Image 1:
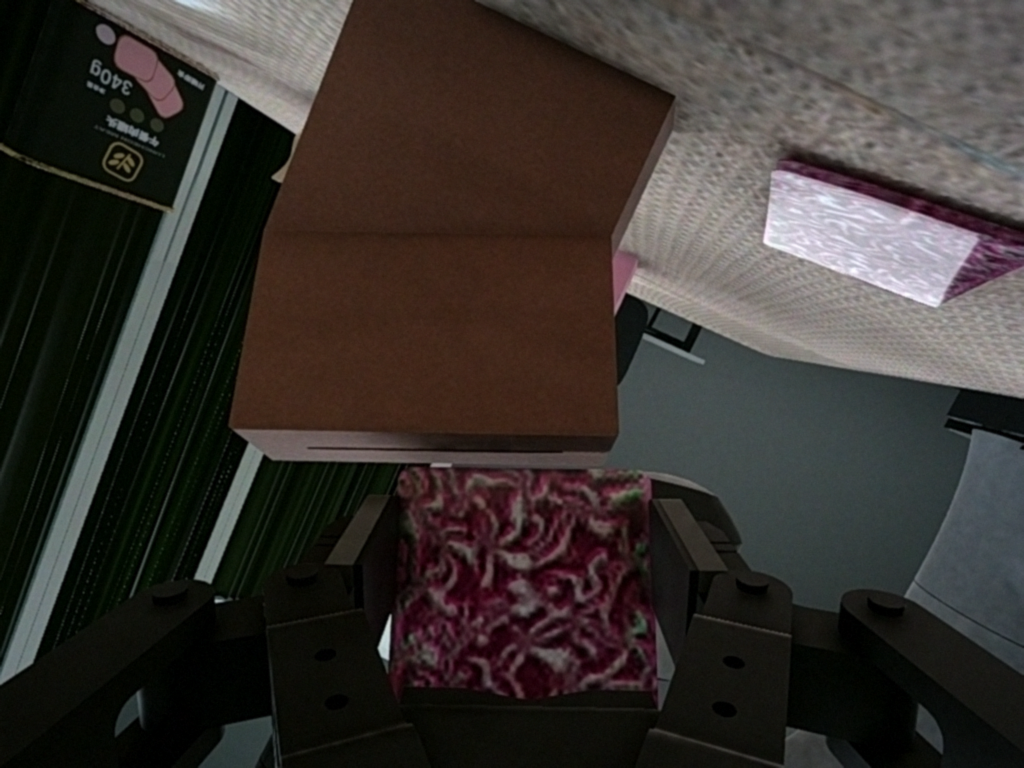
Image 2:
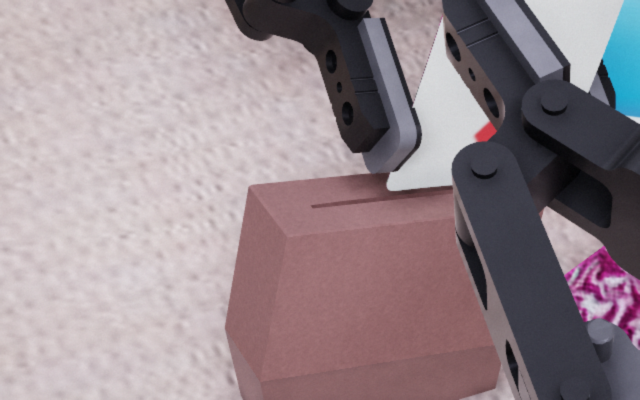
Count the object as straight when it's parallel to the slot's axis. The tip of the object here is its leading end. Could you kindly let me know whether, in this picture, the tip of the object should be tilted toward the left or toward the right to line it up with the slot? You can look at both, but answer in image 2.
The tip should be tilted toward the right.

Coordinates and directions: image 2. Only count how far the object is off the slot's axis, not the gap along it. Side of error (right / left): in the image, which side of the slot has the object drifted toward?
Right

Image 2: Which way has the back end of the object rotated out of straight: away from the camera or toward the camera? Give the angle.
Toward the camera, 6°

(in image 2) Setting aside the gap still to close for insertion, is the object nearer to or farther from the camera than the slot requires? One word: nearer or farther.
farther

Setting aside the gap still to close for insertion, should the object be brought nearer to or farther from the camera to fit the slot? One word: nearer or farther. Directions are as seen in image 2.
nearer
